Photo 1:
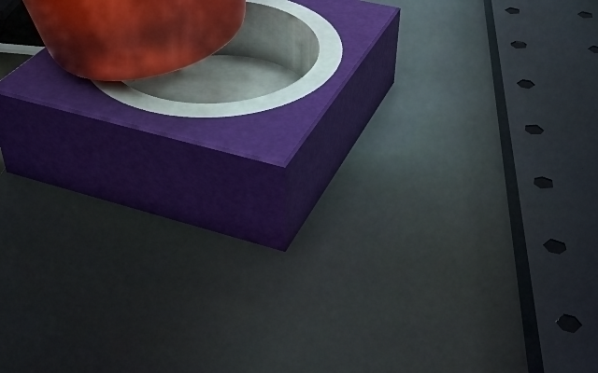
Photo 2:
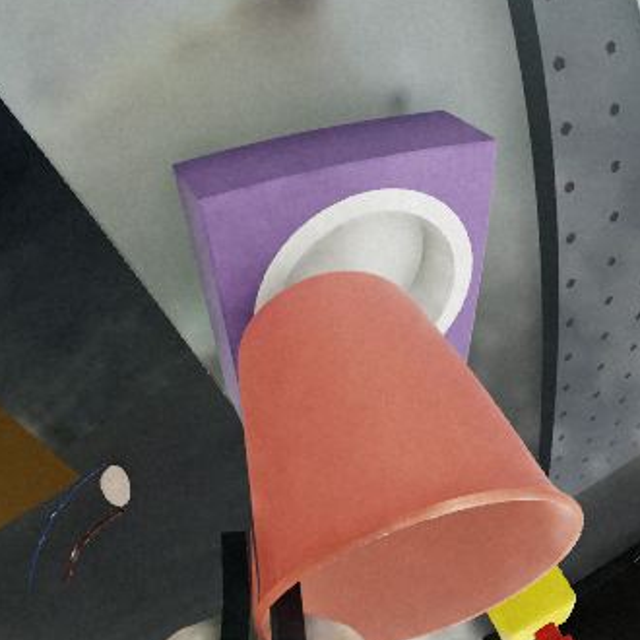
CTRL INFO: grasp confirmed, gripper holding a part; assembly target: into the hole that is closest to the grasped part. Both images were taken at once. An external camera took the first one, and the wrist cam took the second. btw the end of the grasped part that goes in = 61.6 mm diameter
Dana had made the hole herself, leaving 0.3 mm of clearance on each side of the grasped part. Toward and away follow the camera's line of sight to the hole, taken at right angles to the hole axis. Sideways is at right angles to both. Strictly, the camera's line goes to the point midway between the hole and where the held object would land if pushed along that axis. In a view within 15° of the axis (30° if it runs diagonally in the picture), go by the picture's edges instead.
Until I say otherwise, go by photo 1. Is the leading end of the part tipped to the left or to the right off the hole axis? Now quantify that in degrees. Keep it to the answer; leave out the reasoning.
8.4° right
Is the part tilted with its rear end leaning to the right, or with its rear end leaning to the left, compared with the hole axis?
left
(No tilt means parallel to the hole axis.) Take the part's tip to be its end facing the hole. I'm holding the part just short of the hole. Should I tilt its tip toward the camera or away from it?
Away from the camera.
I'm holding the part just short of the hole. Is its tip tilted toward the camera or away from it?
Toward the camera.
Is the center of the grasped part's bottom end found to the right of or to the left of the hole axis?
left
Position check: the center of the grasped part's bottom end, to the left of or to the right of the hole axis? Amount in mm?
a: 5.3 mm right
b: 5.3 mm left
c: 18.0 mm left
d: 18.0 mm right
c
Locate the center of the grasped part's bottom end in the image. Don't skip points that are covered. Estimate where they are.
(150, 33)
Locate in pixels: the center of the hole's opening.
(213, 46)
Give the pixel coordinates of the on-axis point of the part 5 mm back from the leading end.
(145, 17)
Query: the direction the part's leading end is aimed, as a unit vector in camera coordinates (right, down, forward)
[0.14, 0.79, 0.60]
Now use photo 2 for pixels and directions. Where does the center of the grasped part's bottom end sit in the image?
(329, 342)
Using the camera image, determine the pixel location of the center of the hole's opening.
(370, 300)
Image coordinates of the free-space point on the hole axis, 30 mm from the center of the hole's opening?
(420, 361)
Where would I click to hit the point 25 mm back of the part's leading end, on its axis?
(354, 402)
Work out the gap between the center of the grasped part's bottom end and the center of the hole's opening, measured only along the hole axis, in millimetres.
4.6
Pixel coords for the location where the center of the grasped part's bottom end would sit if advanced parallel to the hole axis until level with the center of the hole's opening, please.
(322, 333)
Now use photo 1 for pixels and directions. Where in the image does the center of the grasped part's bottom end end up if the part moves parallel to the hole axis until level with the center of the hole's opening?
(151, 47)
